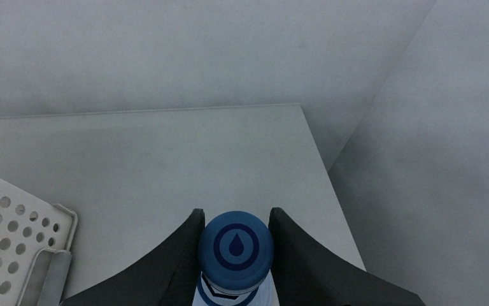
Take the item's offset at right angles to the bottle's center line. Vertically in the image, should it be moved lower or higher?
Lower

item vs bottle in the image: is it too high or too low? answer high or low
high

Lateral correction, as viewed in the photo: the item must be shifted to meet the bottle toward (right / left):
Left
